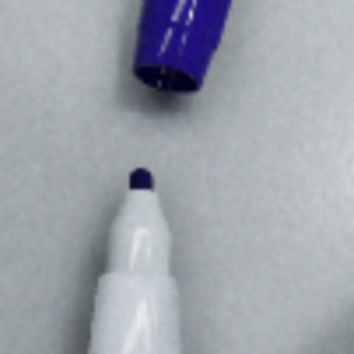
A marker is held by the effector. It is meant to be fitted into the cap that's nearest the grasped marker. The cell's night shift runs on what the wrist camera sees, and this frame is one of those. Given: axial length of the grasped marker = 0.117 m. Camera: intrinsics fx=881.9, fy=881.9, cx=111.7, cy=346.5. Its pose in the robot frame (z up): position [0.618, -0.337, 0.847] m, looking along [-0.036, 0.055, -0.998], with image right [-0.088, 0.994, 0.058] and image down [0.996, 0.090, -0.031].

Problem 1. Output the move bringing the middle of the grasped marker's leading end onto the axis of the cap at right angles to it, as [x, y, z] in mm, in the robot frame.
[0.1, 0.6, -2.0]
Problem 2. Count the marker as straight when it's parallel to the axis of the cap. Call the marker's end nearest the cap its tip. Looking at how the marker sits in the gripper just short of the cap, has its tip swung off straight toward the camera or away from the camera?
Its tip has swung 5° away from the camera.
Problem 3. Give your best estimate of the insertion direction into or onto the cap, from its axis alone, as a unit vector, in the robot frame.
[-0.99, 0.16, 0.00]
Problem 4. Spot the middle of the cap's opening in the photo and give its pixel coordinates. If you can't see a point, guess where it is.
(166, 79)
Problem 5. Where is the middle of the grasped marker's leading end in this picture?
(140, 169)
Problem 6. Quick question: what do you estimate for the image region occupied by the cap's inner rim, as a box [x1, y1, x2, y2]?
[136, 65, 196, 92]
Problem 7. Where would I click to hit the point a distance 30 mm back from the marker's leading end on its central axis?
(135, 320)
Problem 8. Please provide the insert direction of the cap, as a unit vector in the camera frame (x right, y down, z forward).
[0.25, -0.97, 0.05]
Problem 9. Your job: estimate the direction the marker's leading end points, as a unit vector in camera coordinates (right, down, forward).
[0.04, -0.99, 0.13]
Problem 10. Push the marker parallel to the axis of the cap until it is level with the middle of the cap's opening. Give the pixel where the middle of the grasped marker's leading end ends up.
(164, 75)
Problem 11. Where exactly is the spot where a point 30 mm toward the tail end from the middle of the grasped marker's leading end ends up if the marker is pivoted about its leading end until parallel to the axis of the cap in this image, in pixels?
(103, 317)
